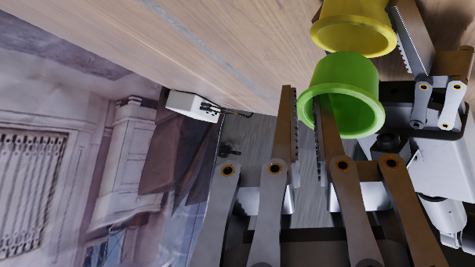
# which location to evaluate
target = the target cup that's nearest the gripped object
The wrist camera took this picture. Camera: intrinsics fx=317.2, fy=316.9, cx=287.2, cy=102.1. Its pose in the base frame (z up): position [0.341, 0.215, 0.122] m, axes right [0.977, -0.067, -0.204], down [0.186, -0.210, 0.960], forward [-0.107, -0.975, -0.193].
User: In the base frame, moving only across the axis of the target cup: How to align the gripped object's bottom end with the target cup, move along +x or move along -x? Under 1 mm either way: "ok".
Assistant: ok

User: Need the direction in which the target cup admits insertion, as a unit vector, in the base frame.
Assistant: [0.00, 0.00, -1.00]

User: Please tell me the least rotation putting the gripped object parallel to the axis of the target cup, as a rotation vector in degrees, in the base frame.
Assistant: [24, 1, 0]

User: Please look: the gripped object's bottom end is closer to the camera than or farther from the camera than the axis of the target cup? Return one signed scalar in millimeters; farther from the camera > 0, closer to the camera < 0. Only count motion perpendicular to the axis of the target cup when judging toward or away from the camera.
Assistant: 1.8

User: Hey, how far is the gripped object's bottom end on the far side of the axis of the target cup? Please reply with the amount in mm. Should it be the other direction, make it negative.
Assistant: 1.8

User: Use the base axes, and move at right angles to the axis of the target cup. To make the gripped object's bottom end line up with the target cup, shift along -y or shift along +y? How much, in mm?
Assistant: 1.8 mm +y

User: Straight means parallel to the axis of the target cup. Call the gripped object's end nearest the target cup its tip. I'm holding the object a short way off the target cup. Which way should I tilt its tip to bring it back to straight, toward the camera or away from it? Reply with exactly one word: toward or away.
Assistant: toward

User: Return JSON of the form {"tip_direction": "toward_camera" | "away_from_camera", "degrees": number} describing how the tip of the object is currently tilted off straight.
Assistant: {"tip_direction": "away_from_camera", "degrees": 24}

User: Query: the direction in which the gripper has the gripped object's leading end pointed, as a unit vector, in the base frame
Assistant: [0.02, -0.40, -0.92]

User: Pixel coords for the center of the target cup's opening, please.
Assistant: (351, 41)

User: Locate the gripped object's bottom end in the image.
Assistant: (346, 71)

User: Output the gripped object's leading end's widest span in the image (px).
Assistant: 58

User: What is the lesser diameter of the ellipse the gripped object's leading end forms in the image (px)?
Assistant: 39

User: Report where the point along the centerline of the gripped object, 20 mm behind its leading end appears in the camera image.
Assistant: (342, 96)

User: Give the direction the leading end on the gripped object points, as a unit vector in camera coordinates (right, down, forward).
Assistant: [0.24, -0.79, 0.57]

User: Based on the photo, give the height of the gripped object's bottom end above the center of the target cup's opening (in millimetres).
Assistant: 19.8

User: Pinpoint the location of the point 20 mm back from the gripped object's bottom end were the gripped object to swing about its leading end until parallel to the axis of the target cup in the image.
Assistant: (341, 102)

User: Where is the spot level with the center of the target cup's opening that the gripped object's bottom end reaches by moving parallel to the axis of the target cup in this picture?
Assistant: (351, 42)

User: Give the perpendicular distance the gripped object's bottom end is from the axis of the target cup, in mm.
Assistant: 1.9
